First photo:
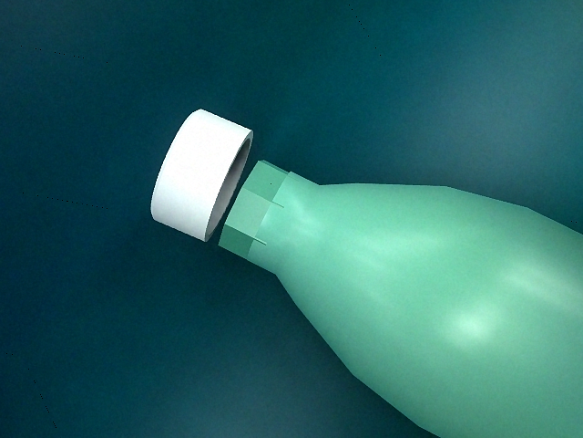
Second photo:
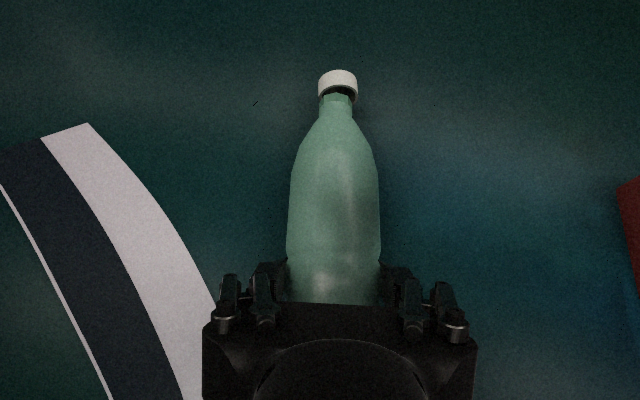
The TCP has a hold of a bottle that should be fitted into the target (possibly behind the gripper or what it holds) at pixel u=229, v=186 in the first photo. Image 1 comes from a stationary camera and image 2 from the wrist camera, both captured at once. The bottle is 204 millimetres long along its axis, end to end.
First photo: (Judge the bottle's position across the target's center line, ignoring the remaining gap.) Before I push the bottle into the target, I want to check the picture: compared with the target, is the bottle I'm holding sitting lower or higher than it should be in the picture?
lower
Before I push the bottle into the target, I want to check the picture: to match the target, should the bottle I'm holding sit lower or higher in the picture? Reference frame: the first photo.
higher
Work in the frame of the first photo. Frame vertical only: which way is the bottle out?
Toward the bottom
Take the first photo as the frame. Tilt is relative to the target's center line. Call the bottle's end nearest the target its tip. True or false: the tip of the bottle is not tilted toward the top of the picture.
False
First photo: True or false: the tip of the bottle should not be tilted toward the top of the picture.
True
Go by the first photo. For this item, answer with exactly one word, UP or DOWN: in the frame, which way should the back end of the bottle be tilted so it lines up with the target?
UP
